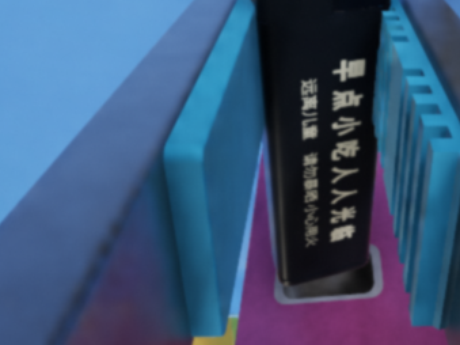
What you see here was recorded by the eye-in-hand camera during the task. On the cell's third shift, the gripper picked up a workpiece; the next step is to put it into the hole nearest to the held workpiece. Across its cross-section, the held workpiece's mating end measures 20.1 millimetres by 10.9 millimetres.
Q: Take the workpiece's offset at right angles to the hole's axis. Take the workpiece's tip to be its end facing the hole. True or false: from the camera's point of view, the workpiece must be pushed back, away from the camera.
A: True

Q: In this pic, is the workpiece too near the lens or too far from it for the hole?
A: Too near

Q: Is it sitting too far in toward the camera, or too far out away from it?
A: Too far in toward the camera

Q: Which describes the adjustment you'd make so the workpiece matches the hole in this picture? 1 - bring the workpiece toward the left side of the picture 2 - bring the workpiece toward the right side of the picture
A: 2

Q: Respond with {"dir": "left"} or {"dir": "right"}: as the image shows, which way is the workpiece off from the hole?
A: {"dir": "left"}

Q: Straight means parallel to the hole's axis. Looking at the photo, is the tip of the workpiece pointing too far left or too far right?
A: It's pointing too far left.

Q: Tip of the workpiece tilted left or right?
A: Left

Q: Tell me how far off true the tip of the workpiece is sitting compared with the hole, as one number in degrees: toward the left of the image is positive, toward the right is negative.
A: 8°

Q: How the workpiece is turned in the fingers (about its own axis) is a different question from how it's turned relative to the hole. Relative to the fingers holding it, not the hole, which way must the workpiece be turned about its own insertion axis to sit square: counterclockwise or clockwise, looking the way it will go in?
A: Clockwise

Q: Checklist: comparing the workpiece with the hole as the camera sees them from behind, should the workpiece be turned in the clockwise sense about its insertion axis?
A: Yes

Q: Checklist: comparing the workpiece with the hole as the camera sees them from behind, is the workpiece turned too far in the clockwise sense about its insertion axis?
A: No
